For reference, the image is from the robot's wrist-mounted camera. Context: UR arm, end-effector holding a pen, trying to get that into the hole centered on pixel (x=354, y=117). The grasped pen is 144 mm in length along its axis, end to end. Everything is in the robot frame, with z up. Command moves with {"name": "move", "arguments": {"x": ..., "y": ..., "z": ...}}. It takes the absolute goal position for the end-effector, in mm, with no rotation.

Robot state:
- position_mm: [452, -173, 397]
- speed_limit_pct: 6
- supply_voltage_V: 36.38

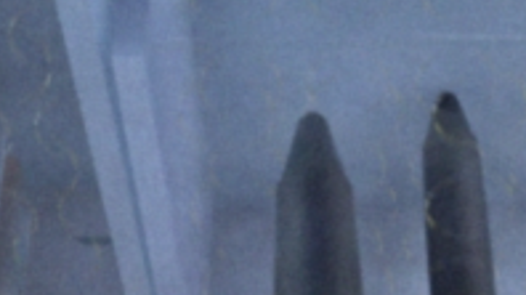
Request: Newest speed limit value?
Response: 6%
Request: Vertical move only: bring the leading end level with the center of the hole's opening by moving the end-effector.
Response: {"name": "move", "arguments": {"x": 452, "y": -173, "z": 394}}
